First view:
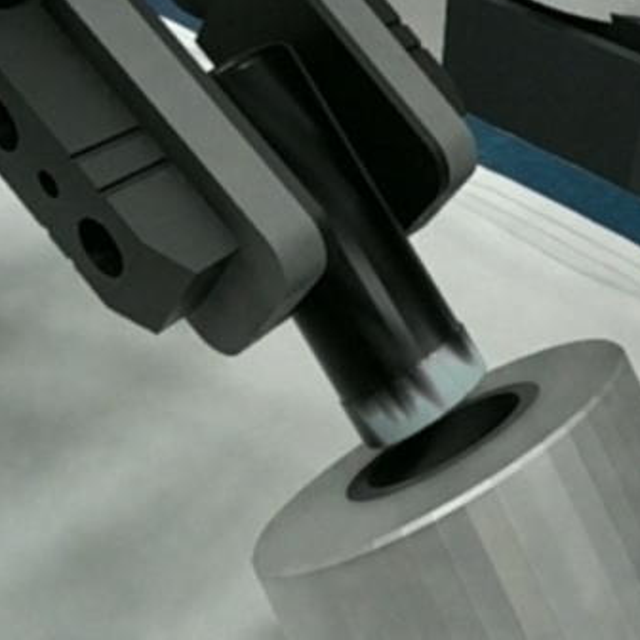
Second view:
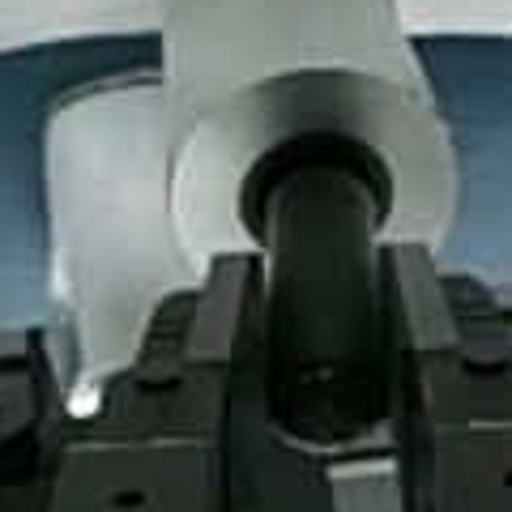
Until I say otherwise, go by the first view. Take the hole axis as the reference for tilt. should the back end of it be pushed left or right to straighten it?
right

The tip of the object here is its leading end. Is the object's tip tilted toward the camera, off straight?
No.

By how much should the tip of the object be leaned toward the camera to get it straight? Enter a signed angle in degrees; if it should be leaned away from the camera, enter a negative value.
3°

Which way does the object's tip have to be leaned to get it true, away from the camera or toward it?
Toward
